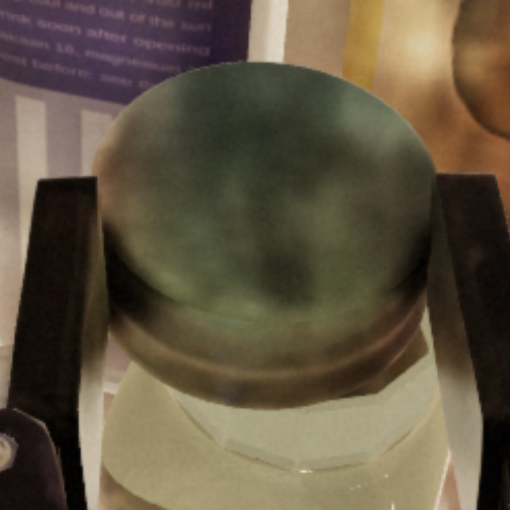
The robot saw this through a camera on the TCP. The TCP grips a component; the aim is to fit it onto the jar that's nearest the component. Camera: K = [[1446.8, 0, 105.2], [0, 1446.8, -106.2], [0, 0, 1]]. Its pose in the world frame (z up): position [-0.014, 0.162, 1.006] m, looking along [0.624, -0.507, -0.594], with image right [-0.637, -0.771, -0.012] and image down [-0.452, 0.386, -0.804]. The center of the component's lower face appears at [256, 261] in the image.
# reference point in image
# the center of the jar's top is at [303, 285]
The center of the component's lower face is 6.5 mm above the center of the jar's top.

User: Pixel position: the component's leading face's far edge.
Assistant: [270, 139]
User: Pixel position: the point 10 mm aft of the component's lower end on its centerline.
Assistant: [260, 208]
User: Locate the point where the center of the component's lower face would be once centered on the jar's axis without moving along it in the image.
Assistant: [307, 253]
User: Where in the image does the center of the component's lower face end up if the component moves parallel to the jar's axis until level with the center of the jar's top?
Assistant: [254, 293]
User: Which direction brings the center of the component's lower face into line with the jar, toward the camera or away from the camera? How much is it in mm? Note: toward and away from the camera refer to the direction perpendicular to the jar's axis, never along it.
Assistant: 2.5 mm away
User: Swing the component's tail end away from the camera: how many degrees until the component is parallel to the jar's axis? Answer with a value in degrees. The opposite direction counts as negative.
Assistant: -1.3
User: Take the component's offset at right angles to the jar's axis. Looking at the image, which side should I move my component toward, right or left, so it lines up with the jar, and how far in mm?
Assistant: Right, 6.4 mm
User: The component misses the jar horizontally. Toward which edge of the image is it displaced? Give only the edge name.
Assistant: left
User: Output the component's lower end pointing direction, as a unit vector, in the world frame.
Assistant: [-0.02, 0.01, -1.00]
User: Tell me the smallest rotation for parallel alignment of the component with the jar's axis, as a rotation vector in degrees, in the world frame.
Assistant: [-1, -1, 0]
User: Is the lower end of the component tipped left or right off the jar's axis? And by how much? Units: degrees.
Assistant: 0.6 degrees right
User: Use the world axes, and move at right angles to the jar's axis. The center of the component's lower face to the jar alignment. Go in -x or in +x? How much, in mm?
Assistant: 3.3 mm -x
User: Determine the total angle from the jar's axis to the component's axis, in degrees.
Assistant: 1.4
